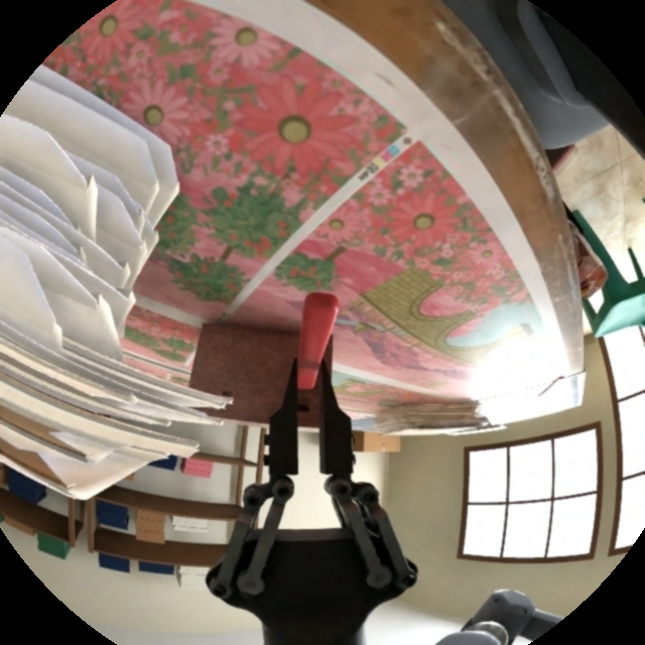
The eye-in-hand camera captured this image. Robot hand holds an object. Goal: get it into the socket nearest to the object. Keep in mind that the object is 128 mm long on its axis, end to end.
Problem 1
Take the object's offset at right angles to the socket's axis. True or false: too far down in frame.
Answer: False
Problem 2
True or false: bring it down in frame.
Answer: True
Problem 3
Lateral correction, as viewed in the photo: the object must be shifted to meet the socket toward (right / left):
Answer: Left
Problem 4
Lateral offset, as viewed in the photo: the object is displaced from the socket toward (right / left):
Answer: Right
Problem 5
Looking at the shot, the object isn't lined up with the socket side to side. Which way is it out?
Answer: Right
